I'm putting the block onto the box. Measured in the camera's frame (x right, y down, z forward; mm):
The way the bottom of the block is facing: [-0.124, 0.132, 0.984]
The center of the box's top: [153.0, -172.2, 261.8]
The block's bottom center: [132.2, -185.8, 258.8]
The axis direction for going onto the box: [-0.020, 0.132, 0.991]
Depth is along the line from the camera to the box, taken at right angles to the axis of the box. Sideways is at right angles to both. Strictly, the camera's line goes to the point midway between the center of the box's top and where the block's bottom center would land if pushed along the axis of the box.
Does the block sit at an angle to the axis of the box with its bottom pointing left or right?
left
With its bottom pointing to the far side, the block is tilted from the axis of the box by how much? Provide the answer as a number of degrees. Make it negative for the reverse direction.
-3
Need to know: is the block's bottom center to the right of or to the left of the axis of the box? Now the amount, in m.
left, 0.0246 m
